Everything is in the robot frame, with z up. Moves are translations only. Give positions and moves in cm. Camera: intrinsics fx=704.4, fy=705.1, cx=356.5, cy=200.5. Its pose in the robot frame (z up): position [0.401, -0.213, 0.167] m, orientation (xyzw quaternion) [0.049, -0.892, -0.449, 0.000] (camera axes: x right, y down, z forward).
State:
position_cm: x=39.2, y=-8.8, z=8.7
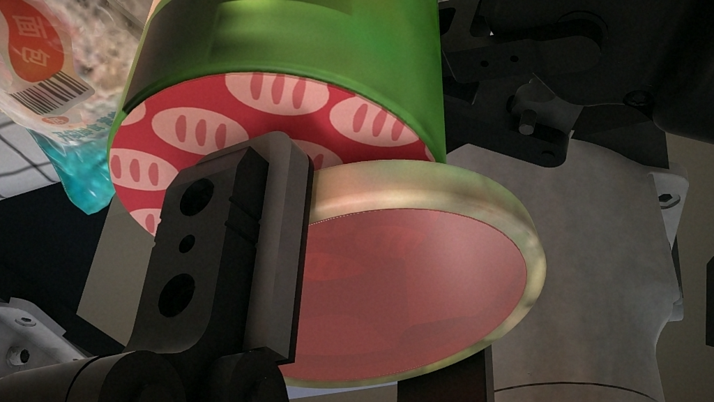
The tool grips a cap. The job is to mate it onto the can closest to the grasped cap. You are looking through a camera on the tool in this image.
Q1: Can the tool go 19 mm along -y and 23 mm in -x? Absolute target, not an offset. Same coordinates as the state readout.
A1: x=36.9, y=-10.7, z=8.7
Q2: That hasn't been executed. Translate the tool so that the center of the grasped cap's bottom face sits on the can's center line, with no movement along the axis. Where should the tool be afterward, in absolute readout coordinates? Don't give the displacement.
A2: x=41.1, y=-9.9, z=8.7
